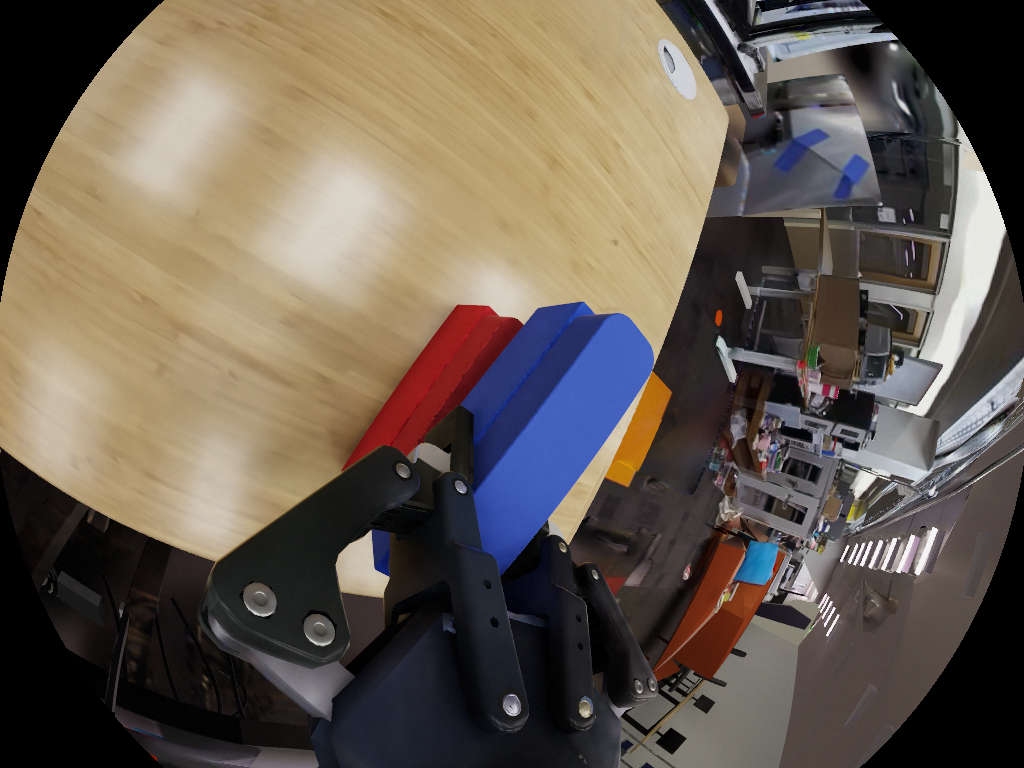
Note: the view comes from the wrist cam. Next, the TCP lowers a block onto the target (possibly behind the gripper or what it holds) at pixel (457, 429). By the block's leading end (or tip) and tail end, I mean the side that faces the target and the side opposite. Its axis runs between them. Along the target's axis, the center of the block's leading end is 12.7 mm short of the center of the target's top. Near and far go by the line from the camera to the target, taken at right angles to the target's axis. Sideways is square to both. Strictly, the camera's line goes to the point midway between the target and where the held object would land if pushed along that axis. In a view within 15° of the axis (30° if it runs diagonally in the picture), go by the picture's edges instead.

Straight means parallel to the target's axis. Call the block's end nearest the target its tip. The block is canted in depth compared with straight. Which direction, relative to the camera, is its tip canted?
Away from the camera
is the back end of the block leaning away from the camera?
no
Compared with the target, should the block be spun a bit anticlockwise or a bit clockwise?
anticlockwise
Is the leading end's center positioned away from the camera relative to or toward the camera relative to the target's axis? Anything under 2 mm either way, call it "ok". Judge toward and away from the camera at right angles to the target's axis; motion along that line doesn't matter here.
away
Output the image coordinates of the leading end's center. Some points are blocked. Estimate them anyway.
(478, 434)
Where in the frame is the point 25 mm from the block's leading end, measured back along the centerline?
(497, 450)
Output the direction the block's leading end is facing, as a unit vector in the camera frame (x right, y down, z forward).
[-0.38, -0.12, 0.92]
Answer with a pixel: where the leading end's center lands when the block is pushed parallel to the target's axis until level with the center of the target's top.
(465, 425)
